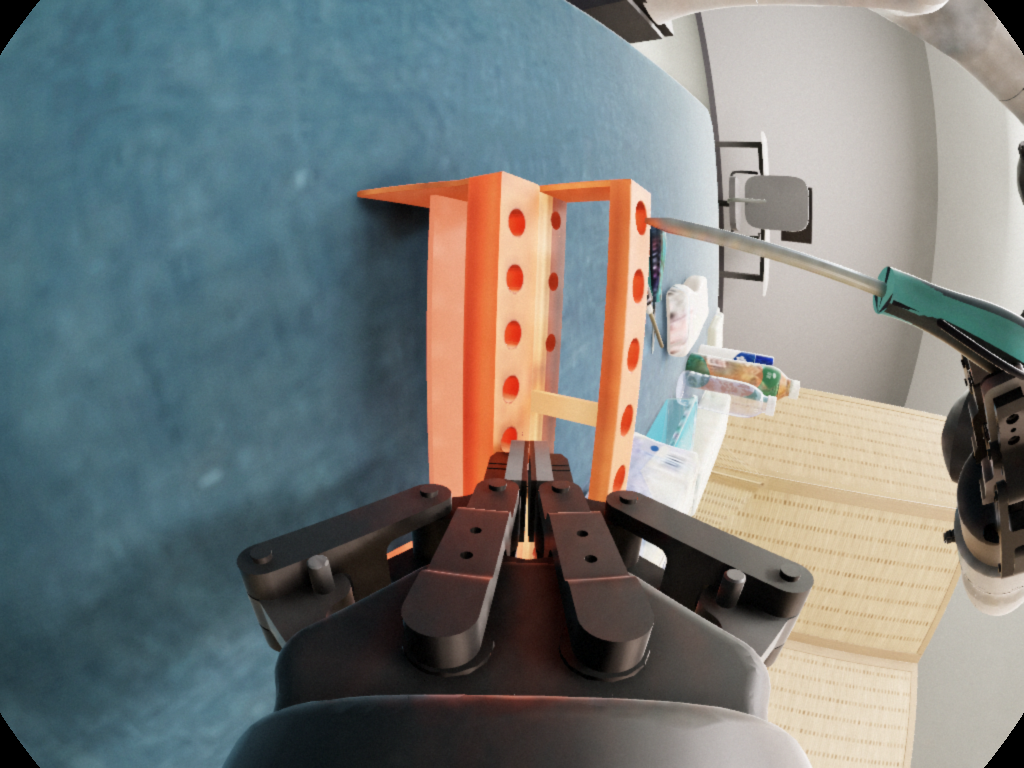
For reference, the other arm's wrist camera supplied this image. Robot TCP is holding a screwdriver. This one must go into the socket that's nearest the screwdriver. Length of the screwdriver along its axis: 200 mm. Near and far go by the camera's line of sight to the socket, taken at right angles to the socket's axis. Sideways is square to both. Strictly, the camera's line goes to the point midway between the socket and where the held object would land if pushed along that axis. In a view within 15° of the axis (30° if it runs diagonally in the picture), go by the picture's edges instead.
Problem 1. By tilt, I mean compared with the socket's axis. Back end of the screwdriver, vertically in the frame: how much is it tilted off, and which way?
11°, down

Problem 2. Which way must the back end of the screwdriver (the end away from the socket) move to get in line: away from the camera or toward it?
Toward it

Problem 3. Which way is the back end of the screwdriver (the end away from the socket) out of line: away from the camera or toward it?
Away from the camera

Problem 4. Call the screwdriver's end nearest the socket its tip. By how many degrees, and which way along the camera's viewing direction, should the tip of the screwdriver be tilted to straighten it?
11° away from the camera

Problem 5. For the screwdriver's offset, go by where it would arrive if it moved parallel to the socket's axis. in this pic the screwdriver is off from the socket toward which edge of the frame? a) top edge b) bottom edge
b

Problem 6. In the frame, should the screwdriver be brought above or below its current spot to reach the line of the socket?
Above
